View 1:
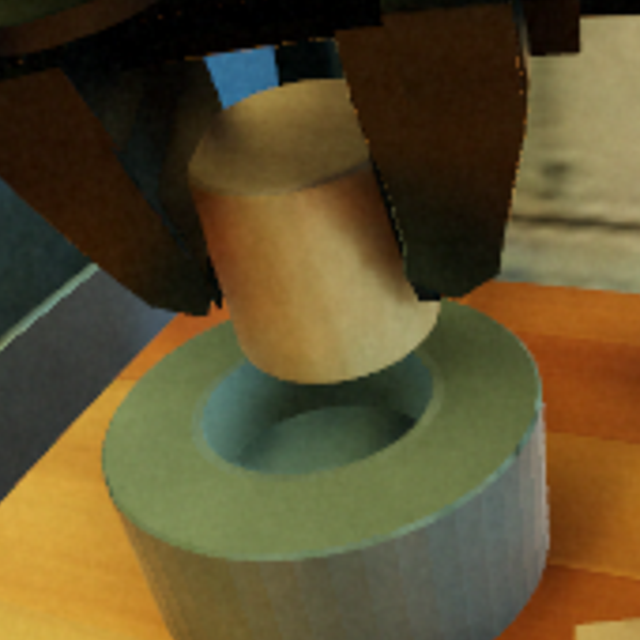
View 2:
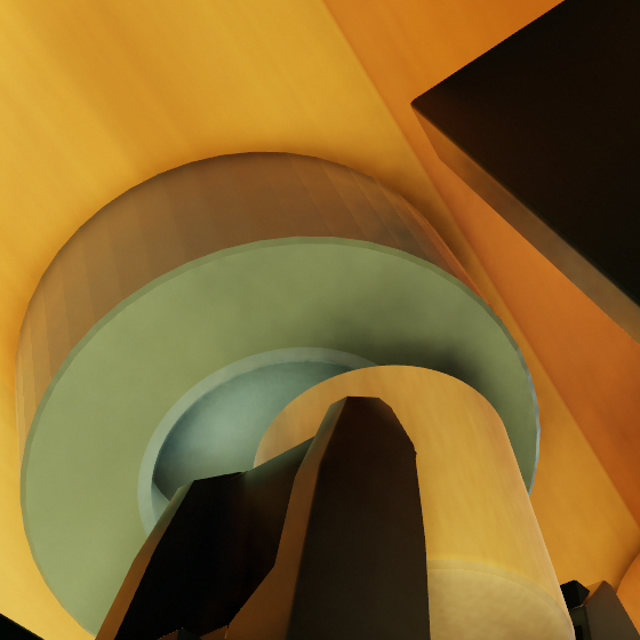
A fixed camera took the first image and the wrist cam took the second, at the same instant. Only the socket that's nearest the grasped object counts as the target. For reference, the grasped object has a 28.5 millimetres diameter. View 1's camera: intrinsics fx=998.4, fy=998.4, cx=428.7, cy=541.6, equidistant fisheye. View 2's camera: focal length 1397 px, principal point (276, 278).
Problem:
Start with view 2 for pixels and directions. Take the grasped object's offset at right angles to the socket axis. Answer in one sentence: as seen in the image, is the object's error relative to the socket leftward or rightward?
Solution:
Its error is rightward.
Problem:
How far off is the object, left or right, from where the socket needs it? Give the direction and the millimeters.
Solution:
10.1 mm right
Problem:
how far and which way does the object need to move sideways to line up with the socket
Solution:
10.1 mm left
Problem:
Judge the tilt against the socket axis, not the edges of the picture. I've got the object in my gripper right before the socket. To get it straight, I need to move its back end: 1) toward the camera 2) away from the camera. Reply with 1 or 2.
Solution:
1
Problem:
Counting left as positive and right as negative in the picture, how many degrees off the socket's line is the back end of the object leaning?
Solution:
8°
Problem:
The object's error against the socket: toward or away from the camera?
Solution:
Toward
